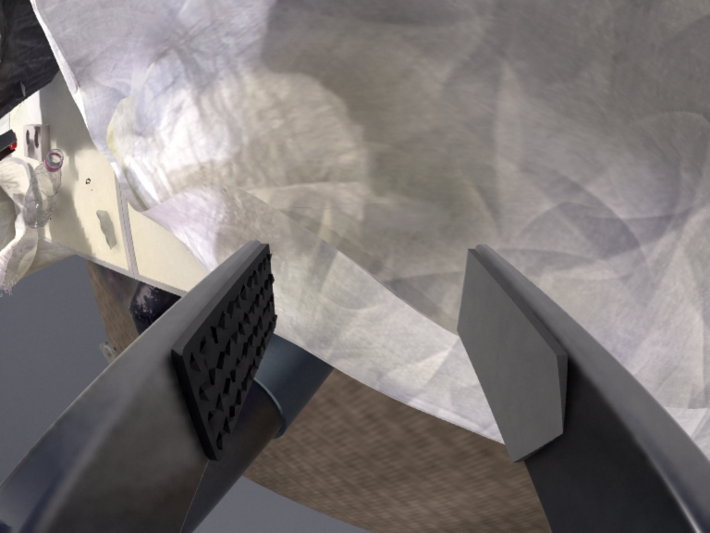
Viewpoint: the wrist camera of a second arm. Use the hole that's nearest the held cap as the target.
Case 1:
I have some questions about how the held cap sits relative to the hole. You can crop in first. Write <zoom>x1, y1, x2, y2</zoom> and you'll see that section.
<zoom>0, 80, 100, 180</zoom>
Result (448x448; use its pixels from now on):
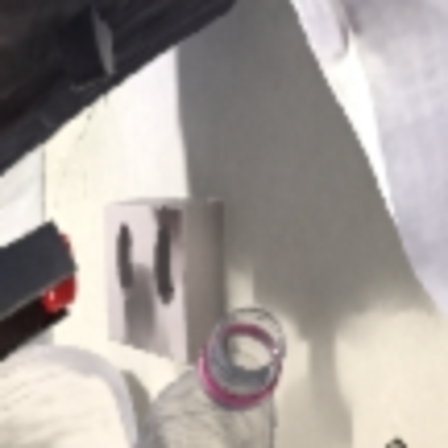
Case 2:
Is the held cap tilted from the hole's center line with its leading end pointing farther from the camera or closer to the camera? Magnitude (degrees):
1.0° closer
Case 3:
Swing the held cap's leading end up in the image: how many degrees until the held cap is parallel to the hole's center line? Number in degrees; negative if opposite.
-5.5
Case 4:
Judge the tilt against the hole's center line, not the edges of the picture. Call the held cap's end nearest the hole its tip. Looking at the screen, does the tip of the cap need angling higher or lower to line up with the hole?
Lower
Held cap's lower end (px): (69, 267)
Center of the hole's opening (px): (125, 260)
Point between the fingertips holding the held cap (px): (59, 269)
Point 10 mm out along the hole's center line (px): (104, 264)
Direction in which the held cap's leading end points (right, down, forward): [0.41, -0.42, 0.81]
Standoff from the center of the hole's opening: 2.64 cm
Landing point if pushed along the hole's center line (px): (124, 255)
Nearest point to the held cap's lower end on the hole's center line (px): (69, 271)
